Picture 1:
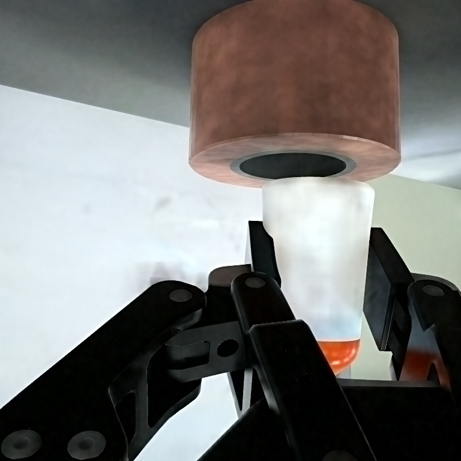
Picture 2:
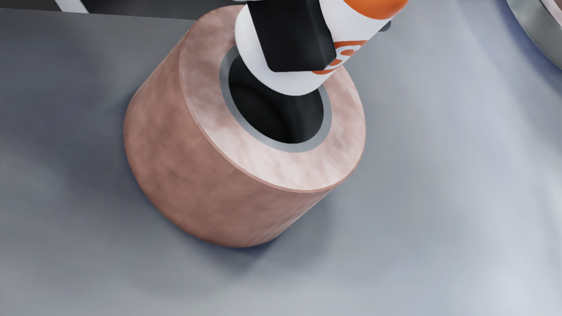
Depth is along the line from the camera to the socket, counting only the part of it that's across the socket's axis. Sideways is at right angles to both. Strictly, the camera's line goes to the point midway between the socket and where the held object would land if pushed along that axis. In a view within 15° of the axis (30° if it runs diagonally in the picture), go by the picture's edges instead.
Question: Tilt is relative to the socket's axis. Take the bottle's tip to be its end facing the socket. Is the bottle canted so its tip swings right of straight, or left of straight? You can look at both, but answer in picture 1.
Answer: Right
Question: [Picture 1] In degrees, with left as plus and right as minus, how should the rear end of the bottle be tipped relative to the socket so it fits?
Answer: -2°
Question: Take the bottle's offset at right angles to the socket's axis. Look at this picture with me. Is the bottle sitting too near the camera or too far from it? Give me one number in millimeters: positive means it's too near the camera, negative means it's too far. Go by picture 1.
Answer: +9.1 mm
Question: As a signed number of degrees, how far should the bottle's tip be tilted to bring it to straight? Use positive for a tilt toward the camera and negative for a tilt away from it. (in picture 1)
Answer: -4°
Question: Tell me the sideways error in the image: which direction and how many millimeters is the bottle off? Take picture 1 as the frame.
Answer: Right, 8.1 mm
